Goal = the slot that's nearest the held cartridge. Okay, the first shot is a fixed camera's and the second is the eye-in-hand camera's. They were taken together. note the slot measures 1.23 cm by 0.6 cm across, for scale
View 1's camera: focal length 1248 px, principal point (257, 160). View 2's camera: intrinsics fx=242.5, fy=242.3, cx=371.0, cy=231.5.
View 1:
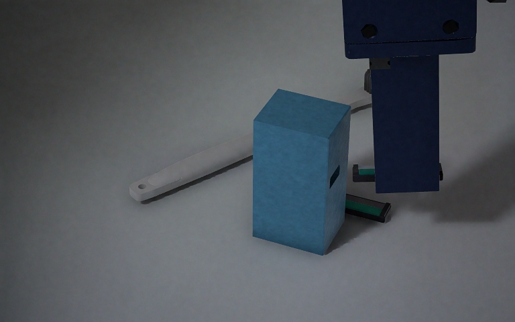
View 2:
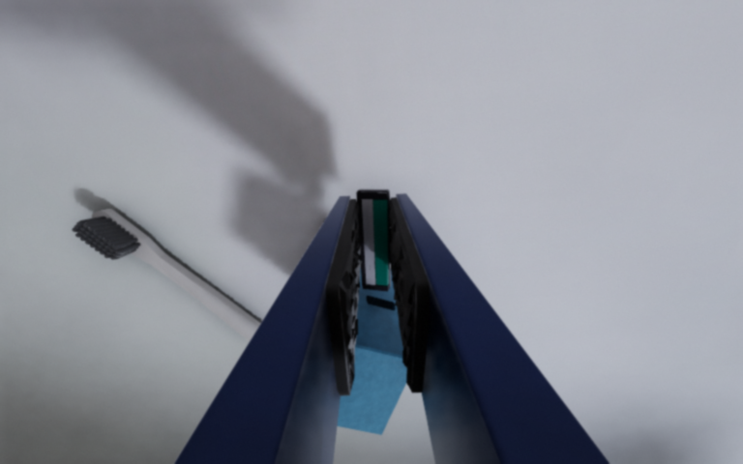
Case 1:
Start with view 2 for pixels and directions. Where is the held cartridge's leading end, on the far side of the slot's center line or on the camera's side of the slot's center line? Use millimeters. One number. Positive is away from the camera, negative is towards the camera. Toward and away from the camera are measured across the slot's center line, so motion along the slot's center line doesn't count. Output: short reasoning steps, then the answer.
View 2: leading end at (376, 287), slot at (380, 302)
View 1: leading end at (352, 173), slot at (334, 176)
Let g be the gap along the axis, d the offset away from view 2's camera, and s the offset to the right in view 2
s ≈ -3.9 mm
In view 2 it looks 4.6 mm out along the axis: 0.86 g + 0.51 d + 0.01 s = 4.6
In view 1 it looks -3.1 mm across the axis (down is positive): 0.92 d + 0.39 s = -3.1
Solving: g = 6.4 mm, d = -1.7 mm
Answer: -1.7

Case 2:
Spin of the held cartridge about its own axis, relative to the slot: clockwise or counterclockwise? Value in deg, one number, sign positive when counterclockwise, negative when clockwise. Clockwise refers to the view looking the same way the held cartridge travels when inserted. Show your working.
Across its leading end, its midline runs from (362, 286) to (390, 289)
Matched to the slot, that would run from (362, 288) to (390, 286)
So it's rolled about 15° clockwise
Answer: -15

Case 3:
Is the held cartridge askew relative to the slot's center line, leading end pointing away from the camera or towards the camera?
Away

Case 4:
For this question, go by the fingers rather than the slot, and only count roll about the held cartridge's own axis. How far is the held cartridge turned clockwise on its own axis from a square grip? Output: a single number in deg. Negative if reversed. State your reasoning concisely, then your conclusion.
Across its leading end, its midline runs from (362, 286) to (390, 289)
Square in the fingers, that would run from (362, 288) to (390, 287)
So it's rolled about 14° clockwise
Answer: 14

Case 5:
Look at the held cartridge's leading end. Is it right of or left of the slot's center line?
Left

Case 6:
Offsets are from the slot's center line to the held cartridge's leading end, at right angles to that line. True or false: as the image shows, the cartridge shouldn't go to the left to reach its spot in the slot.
True

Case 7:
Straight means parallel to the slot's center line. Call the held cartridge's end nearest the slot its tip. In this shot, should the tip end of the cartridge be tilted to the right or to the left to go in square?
It should be tilted to the left.

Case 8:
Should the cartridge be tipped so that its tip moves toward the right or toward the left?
Its tip should move toward the left.
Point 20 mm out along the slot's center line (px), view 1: (378, 187)
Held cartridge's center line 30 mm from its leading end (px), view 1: (422, 172)
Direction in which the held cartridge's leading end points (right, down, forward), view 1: [-1.00, 0.02, 0.08]
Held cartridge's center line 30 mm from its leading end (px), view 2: (373, 214)
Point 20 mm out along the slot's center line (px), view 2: (397, 259)
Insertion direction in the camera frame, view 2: [-0.31, 0.91, 0.28]
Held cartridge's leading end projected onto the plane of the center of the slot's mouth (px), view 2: (370, 301)
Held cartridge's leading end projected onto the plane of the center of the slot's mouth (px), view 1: (338, 169)

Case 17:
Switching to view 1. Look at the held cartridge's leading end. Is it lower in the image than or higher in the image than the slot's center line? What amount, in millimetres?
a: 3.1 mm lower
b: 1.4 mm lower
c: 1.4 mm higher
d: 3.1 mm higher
d

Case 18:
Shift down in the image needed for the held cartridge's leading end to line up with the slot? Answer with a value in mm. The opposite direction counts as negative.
3.1
